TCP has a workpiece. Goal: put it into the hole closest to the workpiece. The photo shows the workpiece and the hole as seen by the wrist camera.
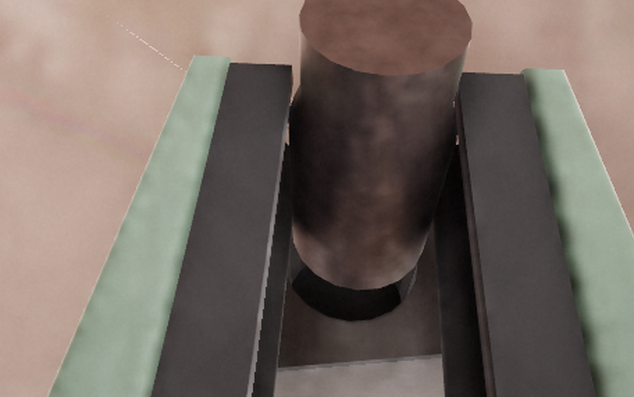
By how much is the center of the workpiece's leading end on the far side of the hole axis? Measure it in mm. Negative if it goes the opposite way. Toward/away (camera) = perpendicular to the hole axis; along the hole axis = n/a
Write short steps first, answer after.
Leading end at (358, 228), hole at (350, 256)
Gap along the axis ≈ 14.6 mm
Pushed straight in, it lands at (352, 273)
Its miss has a component of 16.9 px toward the camera
Scale that way ≈ 5.23 px/mm
Offset = 16.9 / 5.23 = 3.2 mm
Answer: -3.2
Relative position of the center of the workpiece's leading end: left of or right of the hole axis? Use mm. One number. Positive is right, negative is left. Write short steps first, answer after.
Leading end at (358, 228), hole at (350, 256)
Gap along the axis ≈ 14.6 mm
Pushed straight in, it lands at (352, 273)
Its miss has a component of 3.8 px right
Scale that way ≈ 5.81 px/mm
Offset = 3.8 / 5.81 = 0.7 mm
Answer: +0.7
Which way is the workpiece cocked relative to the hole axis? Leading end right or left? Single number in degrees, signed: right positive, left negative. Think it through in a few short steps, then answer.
Leading end at (358, 228)
30 mm back along its center line: (377, 79)
If it were straight, that would be at (377, 82)
The difference has a component of 0.6 px left
At about 9.21 px/mm, that's 0.6 / 9.21 = 0.1 mm
Its rear end leans asin(0.1 / 30) = 0° that way
Answer: 0
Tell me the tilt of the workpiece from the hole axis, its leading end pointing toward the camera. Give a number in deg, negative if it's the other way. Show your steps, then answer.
If it were straight, the workpiece would be seen about 32° from end-on
It's seen about 33° from end-on
Its rear end leans 33 - 32 = 1° away from the camera, so its leading end points toward the camera
Answer: +1
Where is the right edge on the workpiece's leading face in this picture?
(425, 238)
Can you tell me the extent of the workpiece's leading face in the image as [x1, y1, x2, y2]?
[292, 175, 424, 290]
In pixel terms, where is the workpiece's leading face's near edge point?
(350, 289)
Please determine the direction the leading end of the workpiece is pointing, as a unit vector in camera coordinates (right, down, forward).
[0.00, 0.67, 0.74]
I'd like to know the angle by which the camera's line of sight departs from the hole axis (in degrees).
29°
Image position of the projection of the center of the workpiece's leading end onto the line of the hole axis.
(356, 209)
